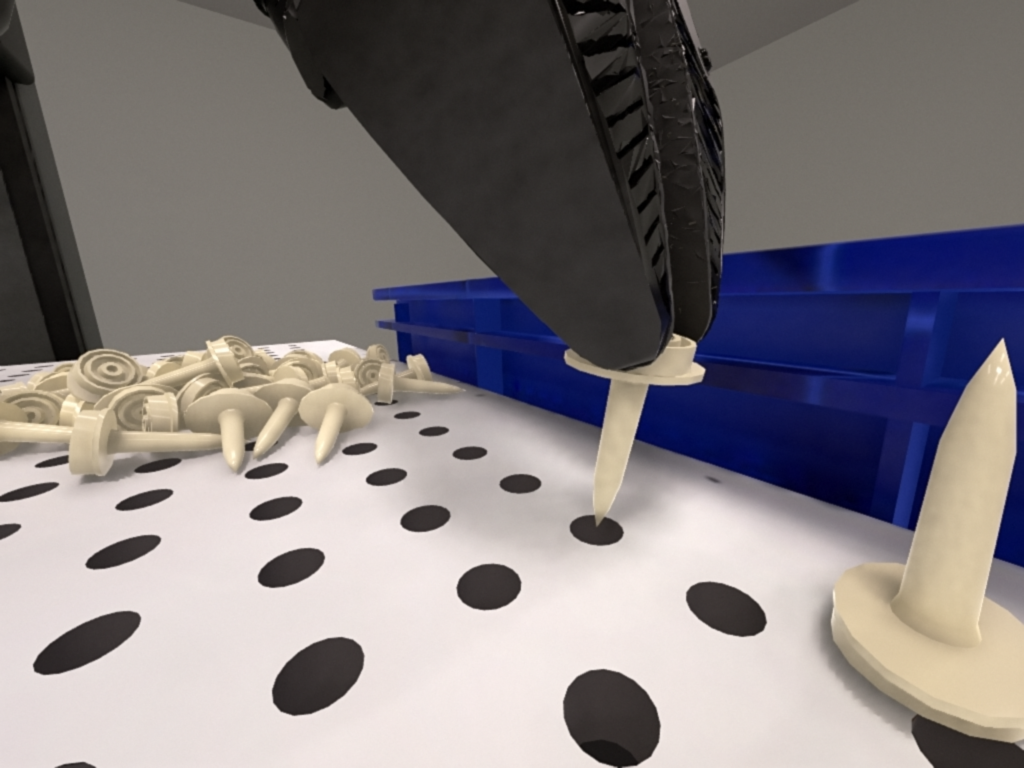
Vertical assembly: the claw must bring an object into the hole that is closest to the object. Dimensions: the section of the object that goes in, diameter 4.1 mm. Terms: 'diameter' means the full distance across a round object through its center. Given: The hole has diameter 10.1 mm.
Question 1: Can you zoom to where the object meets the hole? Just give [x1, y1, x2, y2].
[490, 380, 710, 600]
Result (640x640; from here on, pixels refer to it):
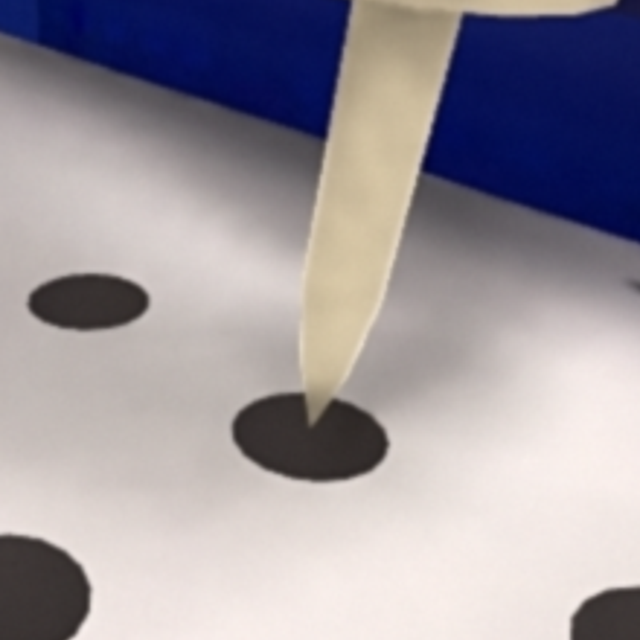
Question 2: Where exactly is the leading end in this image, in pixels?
[310, 428]
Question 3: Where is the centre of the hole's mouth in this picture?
[309, 434]
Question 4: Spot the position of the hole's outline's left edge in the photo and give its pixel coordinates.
[230, 426]
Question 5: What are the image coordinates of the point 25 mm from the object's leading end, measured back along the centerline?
[389, 82]
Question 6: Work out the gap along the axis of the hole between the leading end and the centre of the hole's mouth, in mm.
0.4 mm
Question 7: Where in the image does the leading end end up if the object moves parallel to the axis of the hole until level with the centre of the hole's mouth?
[310, 434]
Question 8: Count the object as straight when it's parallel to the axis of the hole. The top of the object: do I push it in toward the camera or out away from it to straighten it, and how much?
Out away from the camera, 4.7 degrees
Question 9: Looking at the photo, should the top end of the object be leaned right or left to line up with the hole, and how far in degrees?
Left, 9.5°
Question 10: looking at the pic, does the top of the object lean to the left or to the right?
right
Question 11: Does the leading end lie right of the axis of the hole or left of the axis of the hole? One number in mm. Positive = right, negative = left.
0.1
